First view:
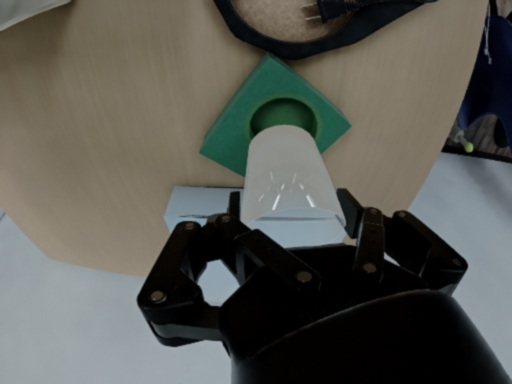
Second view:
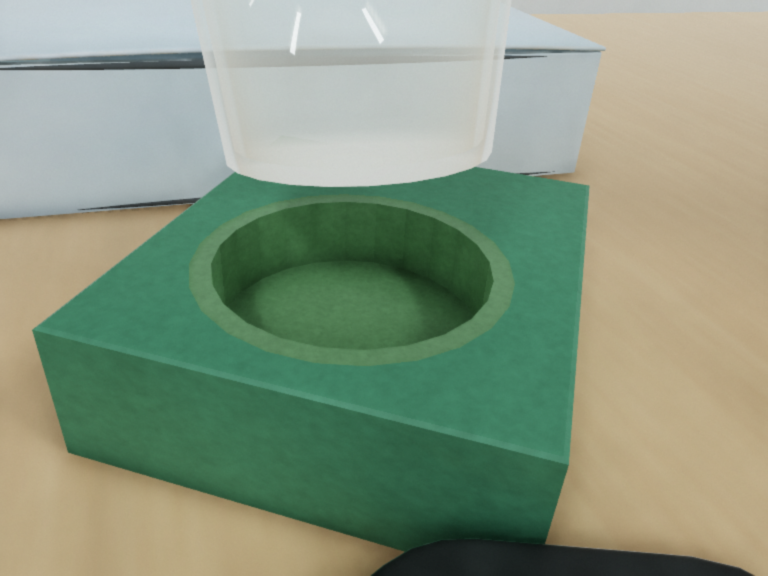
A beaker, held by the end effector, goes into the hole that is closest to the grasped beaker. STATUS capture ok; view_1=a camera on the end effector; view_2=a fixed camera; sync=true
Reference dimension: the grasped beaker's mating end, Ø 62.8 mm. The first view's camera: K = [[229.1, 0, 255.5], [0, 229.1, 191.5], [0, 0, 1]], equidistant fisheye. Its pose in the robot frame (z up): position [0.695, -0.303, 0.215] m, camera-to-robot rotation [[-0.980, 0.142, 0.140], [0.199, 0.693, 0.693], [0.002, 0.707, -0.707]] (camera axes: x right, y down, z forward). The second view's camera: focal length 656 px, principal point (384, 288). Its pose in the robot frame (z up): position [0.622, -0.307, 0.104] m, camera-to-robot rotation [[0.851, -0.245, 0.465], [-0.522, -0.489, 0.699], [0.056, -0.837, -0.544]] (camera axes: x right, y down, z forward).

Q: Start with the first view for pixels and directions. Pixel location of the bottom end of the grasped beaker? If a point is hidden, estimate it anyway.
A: (282, 151)
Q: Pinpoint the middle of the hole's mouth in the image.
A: (283, 129)
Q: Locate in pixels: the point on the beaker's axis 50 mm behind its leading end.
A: (288, 198)
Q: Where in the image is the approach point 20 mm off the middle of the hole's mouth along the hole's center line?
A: (285, 140)
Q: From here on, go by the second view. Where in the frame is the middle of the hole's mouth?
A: (353, 262)
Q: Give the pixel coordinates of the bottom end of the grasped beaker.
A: (359, 150)
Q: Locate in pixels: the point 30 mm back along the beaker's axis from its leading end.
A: (352, 8)
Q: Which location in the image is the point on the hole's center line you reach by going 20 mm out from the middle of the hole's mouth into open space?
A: (356, 185)
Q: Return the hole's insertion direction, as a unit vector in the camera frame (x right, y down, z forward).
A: [-0.06, 0.84, 0.54]
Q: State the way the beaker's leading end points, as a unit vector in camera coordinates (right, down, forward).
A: [0.03, 0.91, 0.41]
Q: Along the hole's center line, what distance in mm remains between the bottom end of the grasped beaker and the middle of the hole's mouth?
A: 24.5 mm
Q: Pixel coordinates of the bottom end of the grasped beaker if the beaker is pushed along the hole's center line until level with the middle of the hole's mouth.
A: (355, 244)
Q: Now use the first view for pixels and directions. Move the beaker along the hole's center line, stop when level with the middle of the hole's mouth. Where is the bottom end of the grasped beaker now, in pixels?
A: (279, 137)
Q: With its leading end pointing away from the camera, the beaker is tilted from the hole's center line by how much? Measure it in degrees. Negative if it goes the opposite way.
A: -10
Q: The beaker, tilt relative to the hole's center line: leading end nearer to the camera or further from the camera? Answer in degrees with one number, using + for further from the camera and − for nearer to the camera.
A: -10
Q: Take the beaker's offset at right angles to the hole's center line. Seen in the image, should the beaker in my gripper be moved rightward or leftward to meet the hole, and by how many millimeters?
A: Rightward, 4.9 mm
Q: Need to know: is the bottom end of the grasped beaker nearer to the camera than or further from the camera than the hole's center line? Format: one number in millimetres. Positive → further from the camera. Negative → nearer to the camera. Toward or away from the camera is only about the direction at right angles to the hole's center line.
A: 7.5
